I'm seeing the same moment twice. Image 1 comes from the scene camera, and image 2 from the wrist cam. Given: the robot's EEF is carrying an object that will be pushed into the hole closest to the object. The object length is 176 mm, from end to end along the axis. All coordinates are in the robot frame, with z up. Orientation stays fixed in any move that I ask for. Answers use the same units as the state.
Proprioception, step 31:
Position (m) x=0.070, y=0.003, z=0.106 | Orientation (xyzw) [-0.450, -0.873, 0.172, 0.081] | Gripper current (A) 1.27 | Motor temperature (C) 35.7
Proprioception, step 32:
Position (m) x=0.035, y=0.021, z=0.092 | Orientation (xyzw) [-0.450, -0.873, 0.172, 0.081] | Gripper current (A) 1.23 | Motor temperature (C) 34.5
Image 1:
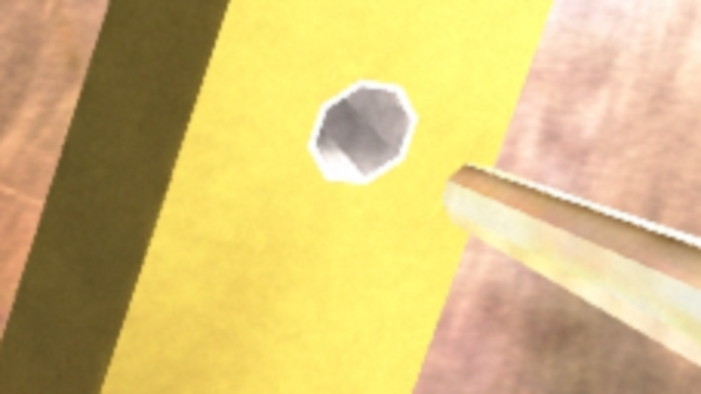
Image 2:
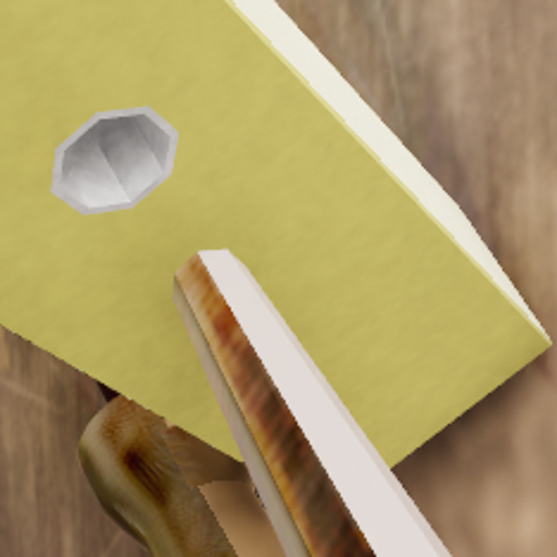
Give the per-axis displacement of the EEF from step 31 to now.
x=-0.035, y=0.018, z=-0.014

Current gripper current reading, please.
1.23 A
